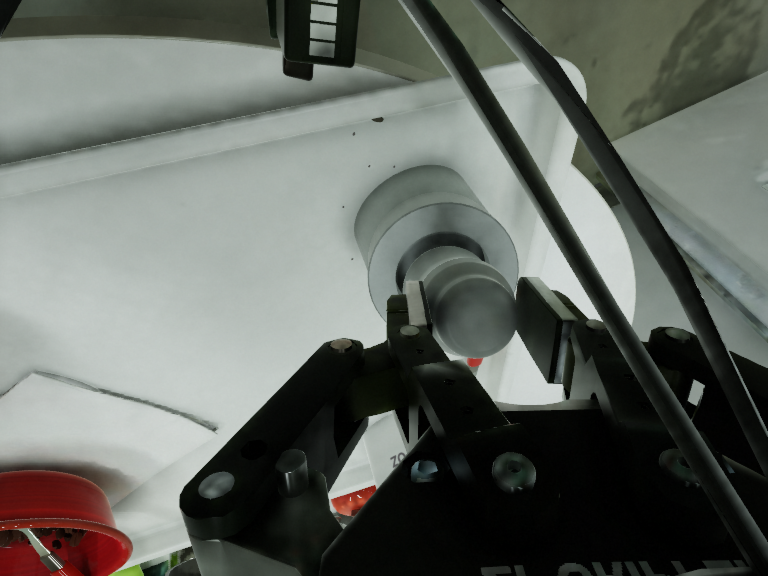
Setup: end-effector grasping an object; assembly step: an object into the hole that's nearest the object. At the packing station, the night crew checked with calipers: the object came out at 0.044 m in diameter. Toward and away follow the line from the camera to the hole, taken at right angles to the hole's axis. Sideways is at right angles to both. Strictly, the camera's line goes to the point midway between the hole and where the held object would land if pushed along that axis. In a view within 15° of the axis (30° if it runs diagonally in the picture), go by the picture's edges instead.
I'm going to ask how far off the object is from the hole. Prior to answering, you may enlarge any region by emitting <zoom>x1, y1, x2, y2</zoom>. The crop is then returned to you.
<zoom>280, 130, 590, 440</zoom>
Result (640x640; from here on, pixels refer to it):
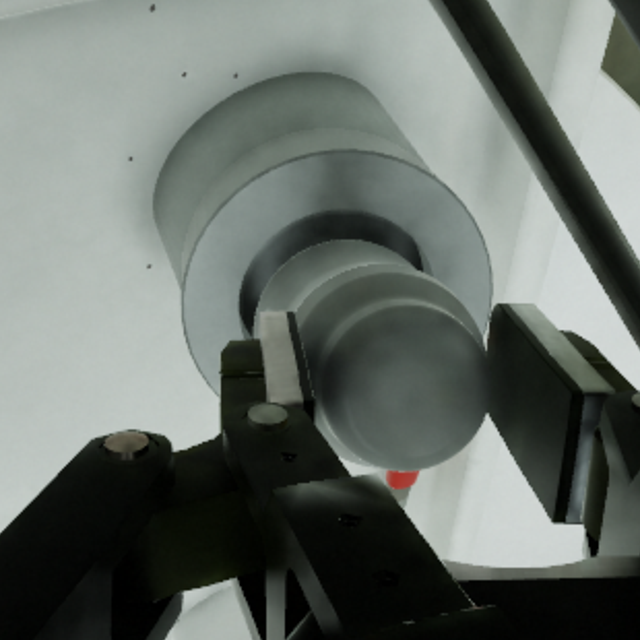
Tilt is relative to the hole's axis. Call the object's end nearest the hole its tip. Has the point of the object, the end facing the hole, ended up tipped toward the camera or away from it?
Away from it
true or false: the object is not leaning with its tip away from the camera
false
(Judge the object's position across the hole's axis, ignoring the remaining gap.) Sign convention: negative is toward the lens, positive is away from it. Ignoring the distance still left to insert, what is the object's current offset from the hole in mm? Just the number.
4
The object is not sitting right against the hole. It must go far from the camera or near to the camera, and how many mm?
Near to the camera, by 4 mm.
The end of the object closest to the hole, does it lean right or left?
It leans left.
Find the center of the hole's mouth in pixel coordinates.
[337, 305]
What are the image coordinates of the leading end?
[345, 331]
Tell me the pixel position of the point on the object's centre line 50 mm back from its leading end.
[386, 370]
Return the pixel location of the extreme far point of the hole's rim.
[370, 387]
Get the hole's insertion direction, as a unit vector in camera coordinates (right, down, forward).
[-0.03, -0.38, 0.92]
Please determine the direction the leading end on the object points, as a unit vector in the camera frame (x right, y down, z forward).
[-0.02, -0.14, 0.99]
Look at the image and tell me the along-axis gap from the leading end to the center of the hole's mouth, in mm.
7 mm
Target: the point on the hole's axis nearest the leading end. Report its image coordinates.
[341, 316]
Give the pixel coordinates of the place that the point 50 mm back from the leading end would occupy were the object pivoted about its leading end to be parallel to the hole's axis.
[386, 433]
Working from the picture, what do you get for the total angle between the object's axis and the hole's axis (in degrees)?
14°
